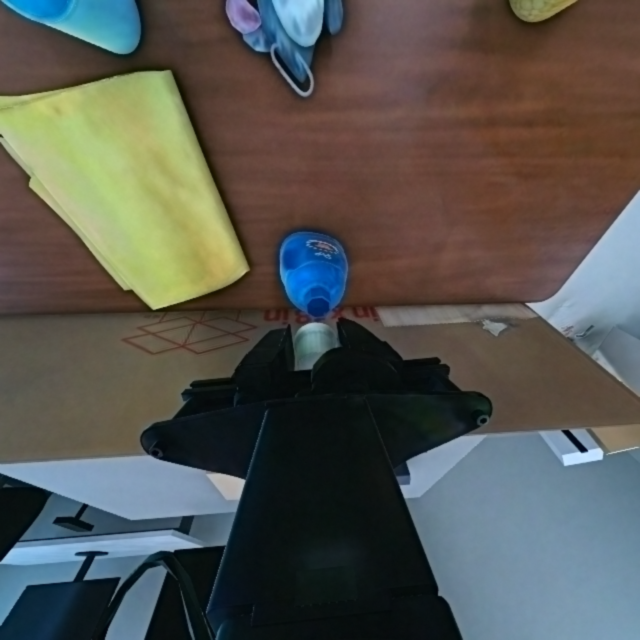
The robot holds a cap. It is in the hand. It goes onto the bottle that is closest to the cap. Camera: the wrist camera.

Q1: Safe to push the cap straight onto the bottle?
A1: No. Tilt the cap's tail end 5° farther from the camera, pivoting on its leading end. Shift the cap 3.6 mm right and 1.8 mm closer to the camera. Then push it straight on.
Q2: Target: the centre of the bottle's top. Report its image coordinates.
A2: (318, 307)
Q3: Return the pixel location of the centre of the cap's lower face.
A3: (315, 339)
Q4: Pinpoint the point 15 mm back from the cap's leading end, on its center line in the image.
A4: (316, 355)
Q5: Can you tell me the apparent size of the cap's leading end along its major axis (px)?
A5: 42 px
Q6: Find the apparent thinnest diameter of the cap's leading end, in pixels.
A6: 33 px
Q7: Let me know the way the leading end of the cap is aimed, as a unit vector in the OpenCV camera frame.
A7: [-0.06, -0.53, 0.84]
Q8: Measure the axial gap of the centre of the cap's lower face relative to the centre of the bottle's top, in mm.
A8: 31.7 mm
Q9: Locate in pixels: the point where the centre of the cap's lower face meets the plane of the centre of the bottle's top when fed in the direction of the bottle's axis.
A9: (313, 310)
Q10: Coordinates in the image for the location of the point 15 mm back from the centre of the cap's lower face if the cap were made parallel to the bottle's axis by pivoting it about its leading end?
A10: (316, 357)
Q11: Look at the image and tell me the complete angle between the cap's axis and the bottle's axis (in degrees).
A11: 5°
